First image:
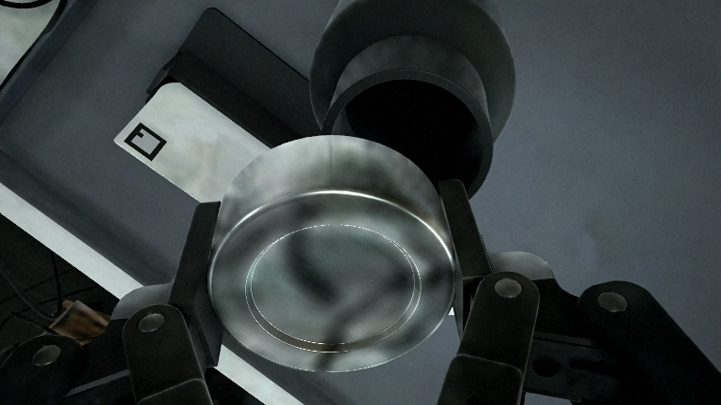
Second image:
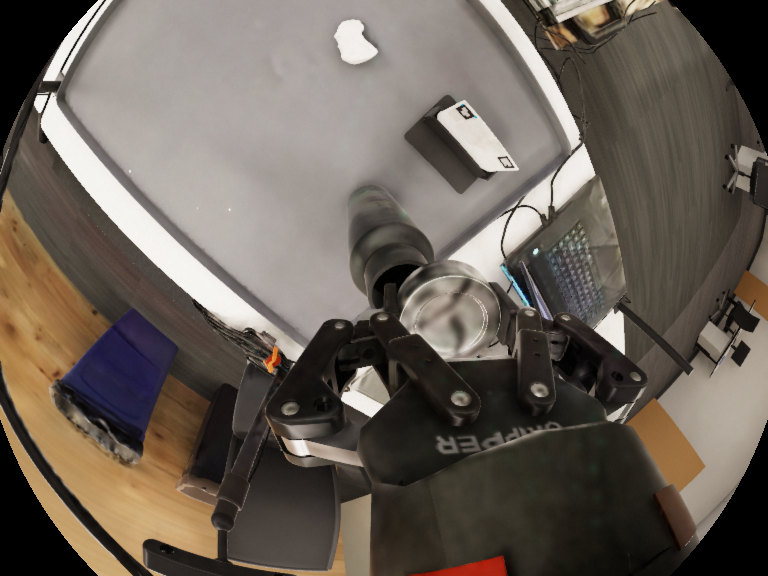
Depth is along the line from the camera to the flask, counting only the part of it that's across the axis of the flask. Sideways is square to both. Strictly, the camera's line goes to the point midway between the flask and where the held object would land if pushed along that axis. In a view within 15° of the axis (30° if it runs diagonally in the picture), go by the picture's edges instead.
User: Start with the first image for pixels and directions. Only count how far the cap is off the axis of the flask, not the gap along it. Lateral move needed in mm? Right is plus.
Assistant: 15.6 mm
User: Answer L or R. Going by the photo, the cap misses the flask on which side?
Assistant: L
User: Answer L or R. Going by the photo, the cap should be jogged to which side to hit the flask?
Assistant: R
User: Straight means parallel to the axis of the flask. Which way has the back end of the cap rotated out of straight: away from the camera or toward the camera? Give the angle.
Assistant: Away from the camera, 2°
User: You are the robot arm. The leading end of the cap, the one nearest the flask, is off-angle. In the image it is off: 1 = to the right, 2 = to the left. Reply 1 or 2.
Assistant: 2
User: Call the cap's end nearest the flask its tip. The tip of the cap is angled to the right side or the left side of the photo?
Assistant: It is angled to the left side.
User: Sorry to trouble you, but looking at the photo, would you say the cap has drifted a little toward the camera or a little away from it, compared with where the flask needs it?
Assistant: away
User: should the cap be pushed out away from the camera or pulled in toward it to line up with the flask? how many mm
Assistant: pulled in toward the camera, 11.2 mm
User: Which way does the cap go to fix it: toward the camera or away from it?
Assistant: Toward the camera, 11.2 mm.
